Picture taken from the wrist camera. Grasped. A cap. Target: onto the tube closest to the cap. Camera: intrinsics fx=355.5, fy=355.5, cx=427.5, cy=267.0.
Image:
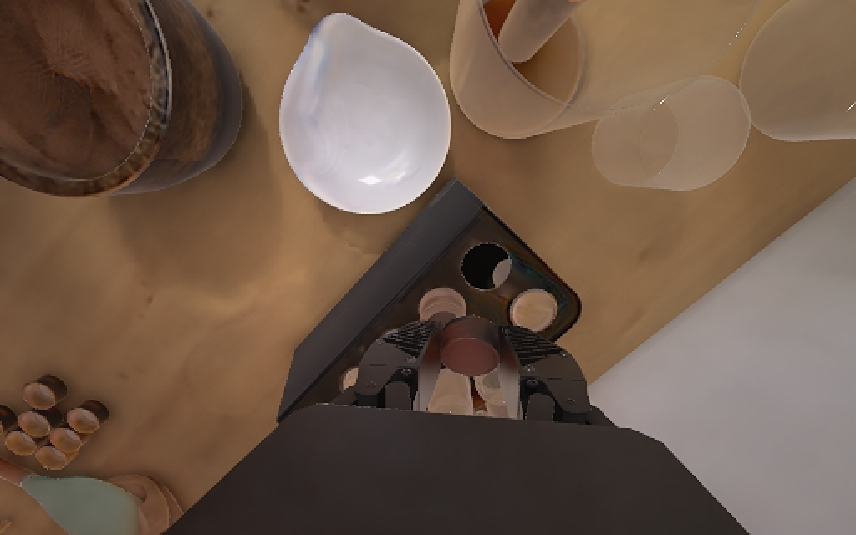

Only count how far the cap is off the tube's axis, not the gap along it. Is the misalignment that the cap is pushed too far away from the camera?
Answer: No
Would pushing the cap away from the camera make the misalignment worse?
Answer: No
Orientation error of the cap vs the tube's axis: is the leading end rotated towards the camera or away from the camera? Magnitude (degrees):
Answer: 19° towards
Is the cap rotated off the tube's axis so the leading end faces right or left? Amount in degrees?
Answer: 10° right
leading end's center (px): (471, 336)
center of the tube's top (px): (443, 329)
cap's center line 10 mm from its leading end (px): (470, 351)
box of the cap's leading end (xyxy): [441, 315, 500, 355]
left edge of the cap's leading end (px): (441, 336)
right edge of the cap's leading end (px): (501, 336)
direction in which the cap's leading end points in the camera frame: [0.14, -0.60, 0.79]
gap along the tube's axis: 15 mm
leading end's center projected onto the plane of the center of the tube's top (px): (468, 323)
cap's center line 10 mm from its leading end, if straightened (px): (473, 345)
